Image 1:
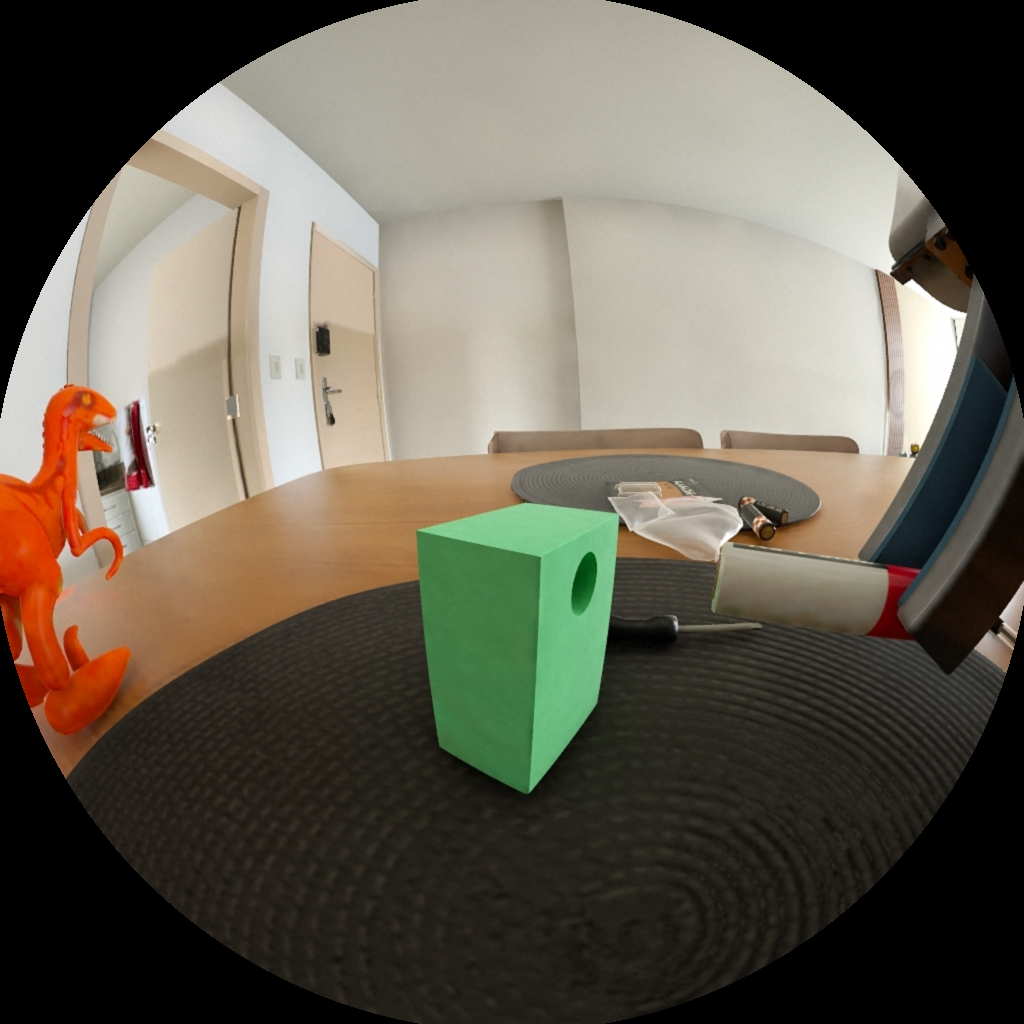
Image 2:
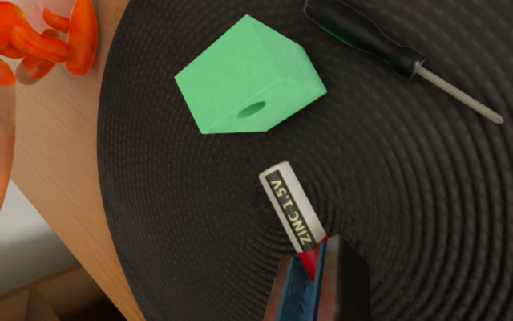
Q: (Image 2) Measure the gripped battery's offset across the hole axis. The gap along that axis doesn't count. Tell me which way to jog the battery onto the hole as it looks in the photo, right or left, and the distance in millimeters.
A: Right, 3 millimeters
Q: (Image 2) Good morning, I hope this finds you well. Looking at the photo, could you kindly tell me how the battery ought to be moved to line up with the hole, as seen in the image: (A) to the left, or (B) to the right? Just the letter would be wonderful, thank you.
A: B
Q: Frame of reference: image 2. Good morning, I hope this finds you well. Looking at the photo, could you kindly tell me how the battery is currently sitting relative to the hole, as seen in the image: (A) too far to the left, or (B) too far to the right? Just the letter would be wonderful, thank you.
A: A
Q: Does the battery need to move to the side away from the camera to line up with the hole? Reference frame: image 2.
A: Yes
